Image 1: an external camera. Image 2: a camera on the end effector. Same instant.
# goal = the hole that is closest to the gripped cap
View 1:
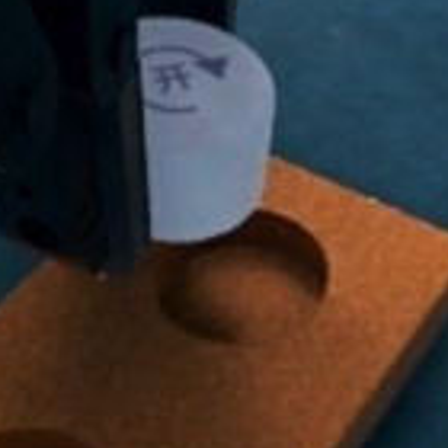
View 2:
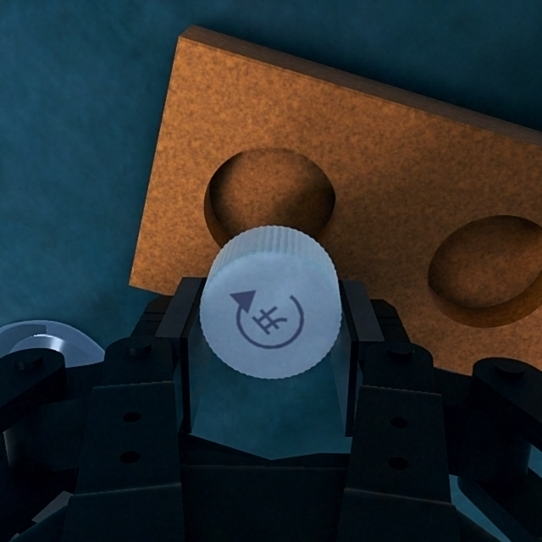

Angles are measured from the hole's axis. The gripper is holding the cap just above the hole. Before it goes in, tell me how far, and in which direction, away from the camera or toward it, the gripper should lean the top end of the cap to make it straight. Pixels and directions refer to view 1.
4 degrees, away from the camera

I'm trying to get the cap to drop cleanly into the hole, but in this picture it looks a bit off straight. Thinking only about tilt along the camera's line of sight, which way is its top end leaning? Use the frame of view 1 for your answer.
Toward the camera

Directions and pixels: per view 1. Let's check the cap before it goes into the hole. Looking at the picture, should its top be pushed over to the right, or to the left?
Left

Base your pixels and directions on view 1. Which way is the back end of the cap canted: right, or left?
It's canted right.

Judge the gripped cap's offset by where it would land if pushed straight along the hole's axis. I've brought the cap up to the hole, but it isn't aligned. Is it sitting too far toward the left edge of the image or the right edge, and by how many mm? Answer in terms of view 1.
The left edge, 9.7 mm

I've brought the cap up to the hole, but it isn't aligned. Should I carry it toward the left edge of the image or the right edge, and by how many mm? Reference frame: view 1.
The right edge, 9.7 mm

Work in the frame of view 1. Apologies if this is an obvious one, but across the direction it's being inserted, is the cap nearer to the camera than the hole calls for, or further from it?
further

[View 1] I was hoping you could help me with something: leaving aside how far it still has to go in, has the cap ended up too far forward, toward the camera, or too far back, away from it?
back

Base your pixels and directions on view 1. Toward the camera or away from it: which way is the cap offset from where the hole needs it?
Away
